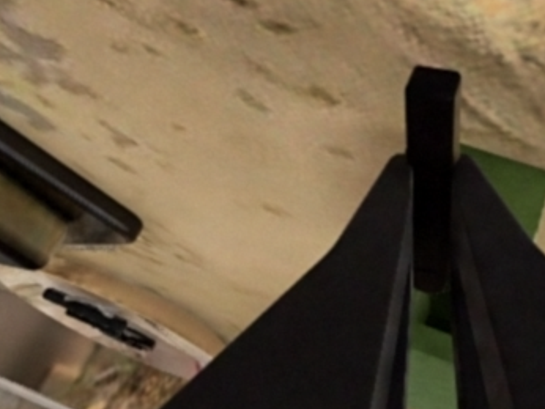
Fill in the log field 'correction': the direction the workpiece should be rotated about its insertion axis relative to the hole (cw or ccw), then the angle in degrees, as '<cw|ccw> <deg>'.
cw 6
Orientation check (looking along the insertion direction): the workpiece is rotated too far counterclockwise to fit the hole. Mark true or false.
True
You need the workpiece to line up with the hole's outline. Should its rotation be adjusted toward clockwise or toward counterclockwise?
It should be adjusted toward clockwise.
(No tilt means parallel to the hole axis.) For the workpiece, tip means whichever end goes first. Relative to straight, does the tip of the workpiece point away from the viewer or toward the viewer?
toward
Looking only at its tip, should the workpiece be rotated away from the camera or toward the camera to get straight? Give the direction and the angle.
Away from the camera, 12°
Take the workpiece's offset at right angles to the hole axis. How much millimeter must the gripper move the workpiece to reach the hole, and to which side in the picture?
3.0 mm to the right
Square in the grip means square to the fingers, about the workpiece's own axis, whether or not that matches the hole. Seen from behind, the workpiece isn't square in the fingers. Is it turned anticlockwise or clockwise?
clockwise
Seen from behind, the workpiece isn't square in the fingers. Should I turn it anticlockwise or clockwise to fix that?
anticlockwise
